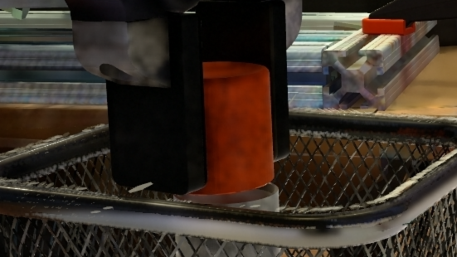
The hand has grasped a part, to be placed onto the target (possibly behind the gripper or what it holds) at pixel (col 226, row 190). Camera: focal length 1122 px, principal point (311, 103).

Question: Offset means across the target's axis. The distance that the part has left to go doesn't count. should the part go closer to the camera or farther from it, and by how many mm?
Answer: farther from the camera, 1.6 mm

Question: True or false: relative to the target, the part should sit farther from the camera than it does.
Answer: True

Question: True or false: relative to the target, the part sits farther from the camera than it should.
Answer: False

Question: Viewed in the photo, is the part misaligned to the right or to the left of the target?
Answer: Left

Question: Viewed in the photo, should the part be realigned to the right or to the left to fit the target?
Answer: Right

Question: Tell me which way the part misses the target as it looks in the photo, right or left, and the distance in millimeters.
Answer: Left, 2.7 millimeters
